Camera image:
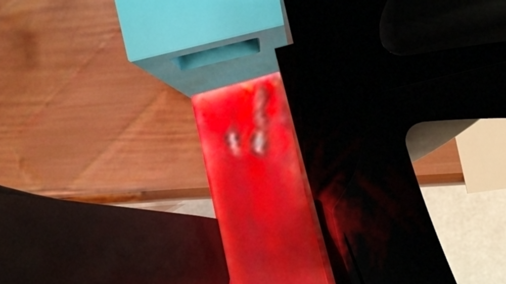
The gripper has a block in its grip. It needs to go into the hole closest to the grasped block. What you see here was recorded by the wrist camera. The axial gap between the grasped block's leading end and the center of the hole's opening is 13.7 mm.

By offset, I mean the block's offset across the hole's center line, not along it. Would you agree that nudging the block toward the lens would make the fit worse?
Yes

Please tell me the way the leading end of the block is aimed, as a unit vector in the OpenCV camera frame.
[-0.21, -0.97, 0.07]

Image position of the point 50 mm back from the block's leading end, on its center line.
(276, 252)

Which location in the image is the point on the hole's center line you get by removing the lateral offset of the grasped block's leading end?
(226, 95)

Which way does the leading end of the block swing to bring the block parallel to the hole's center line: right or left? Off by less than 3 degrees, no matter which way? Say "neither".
neither

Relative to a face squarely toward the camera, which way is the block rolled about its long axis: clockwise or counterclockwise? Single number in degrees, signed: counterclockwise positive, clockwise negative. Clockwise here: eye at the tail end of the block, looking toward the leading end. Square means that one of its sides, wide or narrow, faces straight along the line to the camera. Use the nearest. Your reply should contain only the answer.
11.3

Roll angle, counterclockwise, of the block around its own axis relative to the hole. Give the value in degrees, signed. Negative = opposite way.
9.3

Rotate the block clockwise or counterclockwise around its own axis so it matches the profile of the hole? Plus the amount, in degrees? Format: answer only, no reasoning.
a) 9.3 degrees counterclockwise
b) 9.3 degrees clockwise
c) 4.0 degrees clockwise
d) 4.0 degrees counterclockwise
b

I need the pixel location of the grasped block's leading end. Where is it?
(240, 87)

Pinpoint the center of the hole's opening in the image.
(217, 55)

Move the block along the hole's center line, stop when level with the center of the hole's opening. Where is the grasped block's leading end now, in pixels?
(230, 43)

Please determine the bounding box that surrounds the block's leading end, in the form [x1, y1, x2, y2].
[188, 68, 287, 102]

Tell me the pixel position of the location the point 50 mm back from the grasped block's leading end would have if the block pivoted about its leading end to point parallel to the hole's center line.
(277, 248)

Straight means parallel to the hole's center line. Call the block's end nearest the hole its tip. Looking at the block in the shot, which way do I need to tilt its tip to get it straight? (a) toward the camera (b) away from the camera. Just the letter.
a

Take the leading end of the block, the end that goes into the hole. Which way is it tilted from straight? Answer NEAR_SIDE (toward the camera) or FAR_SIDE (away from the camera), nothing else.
FAR_SIDE
